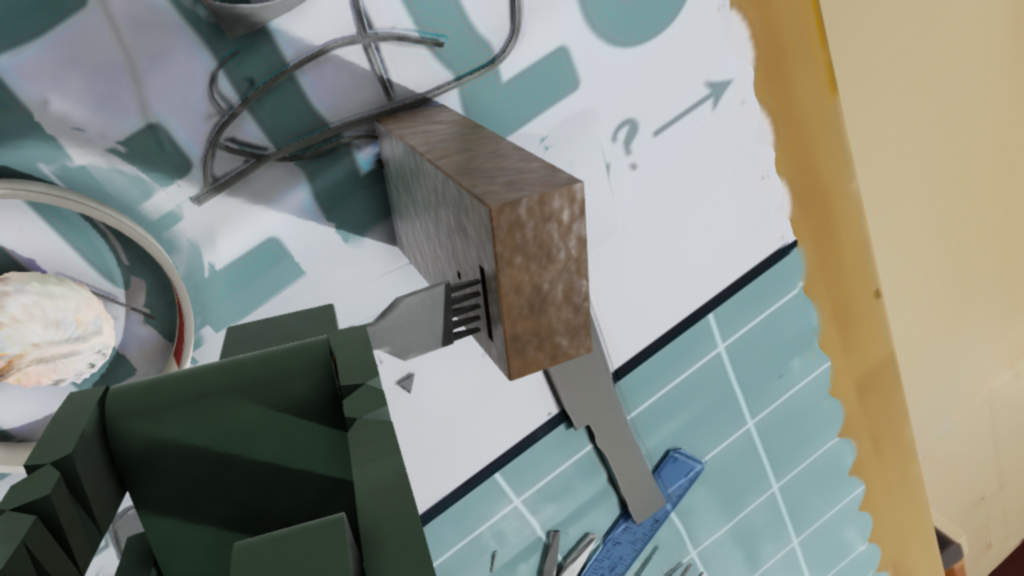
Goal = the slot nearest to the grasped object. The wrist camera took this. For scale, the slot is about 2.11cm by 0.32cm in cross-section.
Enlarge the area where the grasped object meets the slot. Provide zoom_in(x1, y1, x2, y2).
zoom_in(350, 220, 530, 400)
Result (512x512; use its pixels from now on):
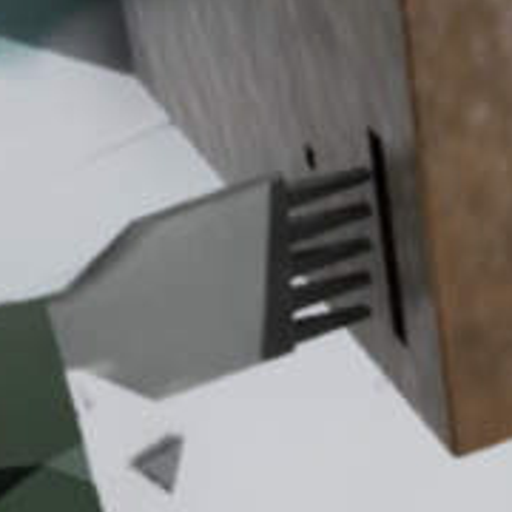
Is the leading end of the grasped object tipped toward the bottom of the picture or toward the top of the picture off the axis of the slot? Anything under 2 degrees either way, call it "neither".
neither
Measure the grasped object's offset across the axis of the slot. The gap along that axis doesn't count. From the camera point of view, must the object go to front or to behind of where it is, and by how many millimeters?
To front, 3.1 mm
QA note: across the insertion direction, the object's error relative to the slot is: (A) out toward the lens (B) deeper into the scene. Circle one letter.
B
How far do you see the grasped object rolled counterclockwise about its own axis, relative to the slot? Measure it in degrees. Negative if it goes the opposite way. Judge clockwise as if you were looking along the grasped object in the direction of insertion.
-8
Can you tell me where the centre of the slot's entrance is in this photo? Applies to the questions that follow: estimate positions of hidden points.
[388, 240]
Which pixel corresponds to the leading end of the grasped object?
[372, 241]
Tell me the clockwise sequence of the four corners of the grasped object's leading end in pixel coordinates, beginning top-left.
[366, 164], [371, 172], [379, 314], [373, 307]
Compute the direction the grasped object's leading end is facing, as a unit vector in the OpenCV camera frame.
[0.90, -0.27, 0.35]
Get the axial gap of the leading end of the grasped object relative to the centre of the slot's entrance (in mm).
0.5
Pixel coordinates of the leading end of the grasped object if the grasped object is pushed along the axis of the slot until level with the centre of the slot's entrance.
[377, 240]
